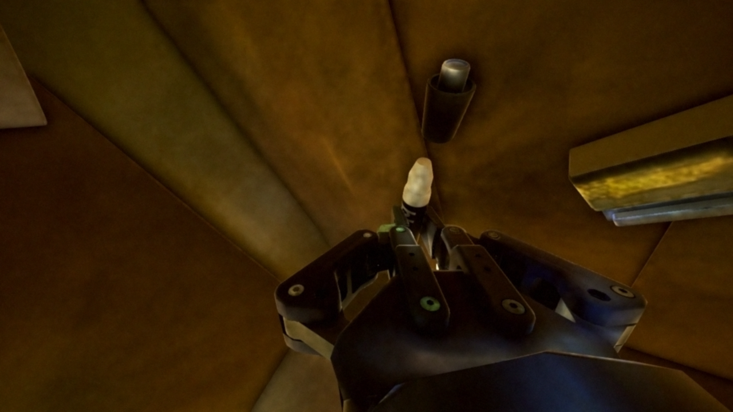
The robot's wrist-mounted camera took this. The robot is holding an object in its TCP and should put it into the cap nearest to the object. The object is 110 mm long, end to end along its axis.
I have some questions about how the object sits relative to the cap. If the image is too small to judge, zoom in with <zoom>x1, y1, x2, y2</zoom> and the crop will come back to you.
<zoom>380, 90, 540, 250</zoom>
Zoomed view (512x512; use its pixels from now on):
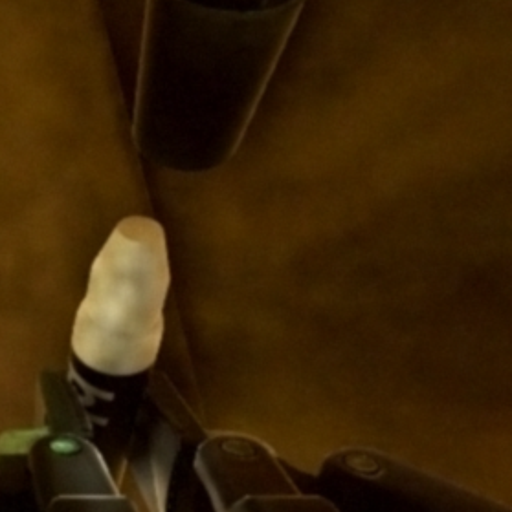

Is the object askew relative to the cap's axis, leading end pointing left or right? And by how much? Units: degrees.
1° left

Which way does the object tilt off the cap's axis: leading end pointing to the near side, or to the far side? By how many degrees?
6° to the far side

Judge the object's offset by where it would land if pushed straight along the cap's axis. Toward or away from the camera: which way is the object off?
Away from the camera

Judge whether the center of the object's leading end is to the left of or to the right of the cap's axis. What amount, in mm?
3 mm left

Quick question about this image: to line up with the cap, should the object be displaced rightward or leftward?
It should be displaced rightward.
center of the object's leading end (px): (140, 229)
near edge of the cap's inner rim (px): (176, 168)
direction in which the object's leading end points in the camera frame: [0.01, -0.69, -0.72]
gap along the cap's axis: 21 mm
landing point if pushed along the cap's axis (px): (167, 123)
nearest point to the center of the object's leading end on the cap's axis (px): (154, 244)
